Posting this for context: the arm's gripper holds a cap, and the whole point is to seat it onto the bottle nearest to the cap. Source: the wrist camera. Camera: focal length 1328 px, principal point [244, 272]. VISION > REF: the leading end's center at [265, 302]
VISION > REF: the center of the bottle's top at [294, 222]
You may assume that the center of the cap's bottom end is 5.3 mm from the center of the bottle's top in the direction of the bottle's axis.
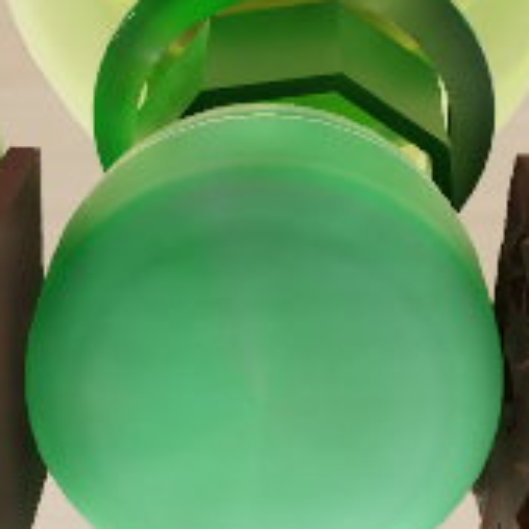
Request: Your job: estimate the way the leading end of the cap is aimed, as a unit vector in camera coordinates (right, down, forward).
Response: [0.03, -0.39, 0.92]
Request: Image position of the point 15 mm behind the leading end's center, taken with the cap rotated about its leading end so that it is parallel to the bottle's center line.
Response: [262, 450]
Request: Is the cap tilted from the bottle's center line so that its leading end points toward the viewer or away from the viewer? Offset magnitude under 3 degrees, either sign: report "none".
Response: away
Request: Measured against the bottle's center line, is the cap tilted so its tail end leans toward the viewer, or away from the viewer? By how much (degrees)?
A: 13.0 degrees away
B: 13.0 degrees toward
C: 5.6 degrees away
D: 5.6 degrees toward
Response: B
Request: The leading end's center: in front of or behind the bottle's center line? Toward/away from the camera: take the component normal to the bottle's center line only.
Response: behind
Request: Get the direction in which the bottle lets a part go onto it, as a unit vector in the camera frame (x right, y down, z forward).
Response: [0.03, -0.59, 0.81]
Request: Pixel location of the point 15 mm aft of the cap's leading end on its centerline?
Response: [262, 405]
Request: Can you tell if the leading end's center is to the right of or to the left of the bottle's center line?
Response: left
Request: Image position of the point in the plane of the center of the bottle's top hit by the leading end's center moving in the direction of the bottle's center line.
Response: [266, 258]
